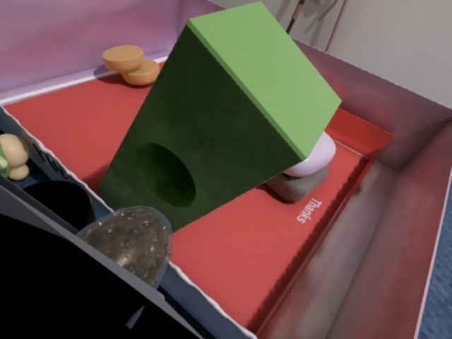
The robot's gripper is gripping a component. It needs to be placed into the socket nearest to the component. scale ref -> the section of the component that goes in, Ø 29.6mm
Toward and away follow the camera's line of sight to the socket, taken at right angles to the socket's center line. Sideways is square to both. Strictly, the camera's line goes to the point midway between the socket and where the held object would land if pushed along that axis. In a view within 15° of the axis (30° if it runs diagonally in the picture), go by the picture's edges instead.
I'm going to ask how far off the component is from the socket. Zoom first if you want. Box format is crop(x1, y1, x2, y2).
crop(40, 100, 270, 330)
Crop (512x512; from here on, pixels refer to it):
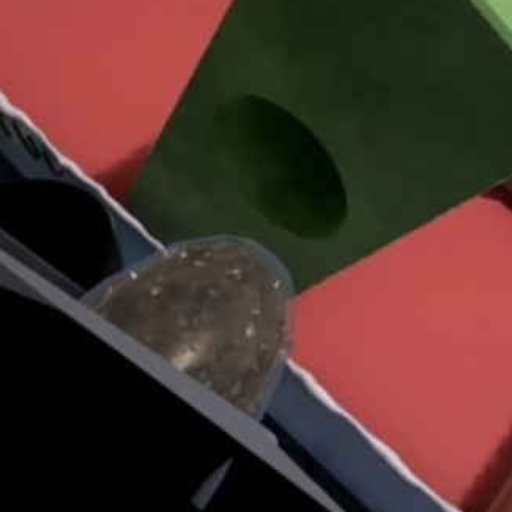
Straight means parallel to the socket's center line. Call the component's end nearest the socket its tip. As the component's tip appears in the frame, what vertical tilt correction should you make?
Tip tilted down
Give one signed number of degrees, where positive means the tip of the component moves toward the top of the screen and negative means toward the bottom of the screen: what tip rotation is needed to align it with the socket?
-3
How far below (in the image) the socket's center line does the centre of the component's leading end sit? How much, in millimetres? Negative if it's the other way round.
+10
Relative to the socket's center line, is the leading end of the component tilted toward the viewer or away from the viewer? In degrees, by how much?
Toward, 5°
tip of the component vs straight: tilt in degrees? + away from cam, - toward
-5°
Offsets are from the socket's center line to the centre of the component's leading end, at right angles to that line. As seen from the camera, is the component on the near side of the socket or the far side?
near
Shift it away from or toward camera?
Away
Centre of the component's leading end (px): (263, 264)
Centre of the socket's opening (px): (276, 170)
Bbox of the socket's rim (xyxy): [212, 94, 347, 238]
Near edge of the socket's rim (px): (313, 133)
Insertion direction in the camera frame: [0.51, -0.53, 0.67]
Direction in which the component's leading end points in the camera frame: [0.52, -0.61, 0.60]
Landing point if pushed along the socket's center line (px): (323, 206)
